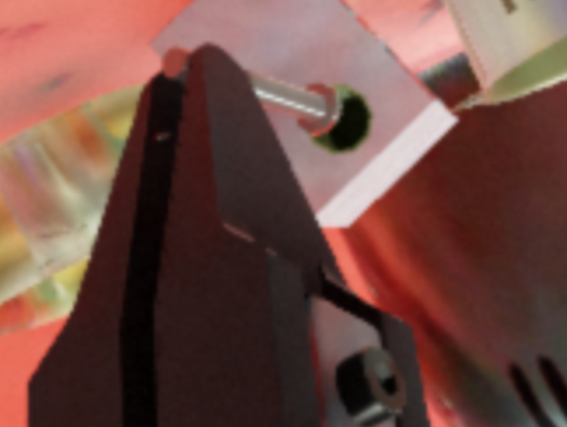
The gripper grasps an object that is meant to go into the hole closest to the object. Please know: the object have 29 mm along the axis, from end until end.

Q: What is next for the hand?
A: Tilt the object's tail end 24.1° right and 6.4° down in the image, pivoting on its leading end. Shift the object 2.8 mm left and 1.0 mm up in the image. Then push it straight in.

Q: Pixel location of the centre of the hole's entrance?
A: (338, 118)

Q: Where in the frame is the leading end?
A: (326, 111)

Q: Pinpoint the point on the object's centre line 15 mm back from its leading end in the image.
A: (252, 87)

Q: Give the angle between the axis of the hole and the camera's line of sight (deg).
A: 11.3

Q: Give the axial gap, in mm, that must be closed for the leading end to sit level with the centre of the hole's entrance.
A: Can't tell exactly when looking along the axis: about 14 to 33 mm. A look from the side would settle it.

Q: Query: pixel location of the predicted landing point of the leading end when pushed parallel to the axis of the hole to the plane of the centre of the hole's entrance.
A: (358, 125)

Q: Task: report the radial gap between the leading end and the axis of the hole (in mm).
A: 3.0
